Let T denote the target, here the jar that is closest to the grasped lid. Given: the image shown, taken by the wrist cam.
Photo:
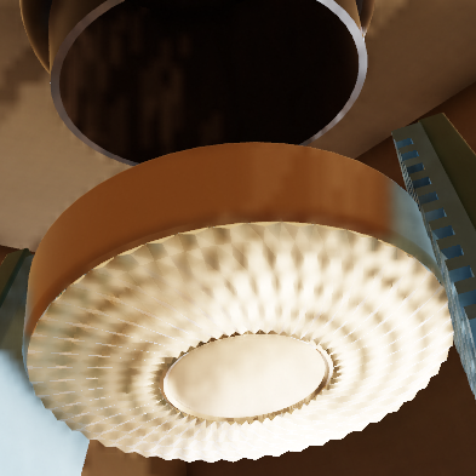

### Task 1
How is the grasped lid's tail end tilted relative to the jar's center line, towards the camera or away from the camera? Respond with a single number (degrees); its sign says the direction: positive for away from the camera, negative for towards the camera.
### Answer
-16
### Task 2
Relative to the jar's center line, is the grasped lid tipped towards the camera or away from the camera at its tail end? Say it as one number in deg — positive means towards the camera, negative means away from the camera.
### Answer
16
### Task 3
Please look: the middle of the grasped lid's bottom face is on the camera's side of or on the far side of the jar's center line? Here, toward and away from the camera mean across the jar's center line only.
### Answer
Far side
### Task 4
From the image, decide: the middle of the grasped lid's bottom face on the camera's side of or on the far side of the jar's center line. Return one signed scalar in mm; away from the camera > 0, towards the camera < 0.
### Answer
3.4
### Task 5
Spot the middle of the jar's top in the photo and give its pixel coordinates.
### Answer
(212, 91)
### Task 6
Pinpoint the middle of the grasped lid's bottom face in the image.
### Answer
(236, 294)
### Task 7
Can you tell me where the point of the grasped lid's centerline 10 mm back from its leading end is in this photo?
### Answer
(244, 355)
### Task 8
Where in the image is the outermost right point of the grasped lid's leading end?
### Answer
(433, 270)
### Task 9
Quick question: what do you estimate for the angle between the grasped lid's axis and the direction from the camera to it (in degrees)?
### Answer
53
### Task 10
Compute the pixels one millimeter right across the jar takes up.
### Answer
6.7
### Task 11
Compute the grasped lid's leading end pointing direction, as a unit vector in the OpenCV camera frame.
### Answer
[-0.11, -0.79, 0.61]
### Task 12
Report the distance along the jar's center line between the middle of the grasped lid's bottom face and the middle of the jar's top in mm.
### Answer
31.4 mm
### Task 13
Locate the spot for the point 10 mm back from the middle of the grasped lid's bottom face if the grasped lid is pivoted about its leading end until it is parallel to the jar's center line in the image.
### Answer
(245, 364)
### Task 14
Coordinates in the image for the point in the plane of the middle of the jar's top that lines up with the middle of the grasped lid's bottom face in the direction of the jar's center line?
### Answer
(213, 105)
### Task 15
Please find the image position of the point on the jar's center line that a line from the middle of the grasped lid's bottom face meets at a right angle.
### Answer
(236, 285)
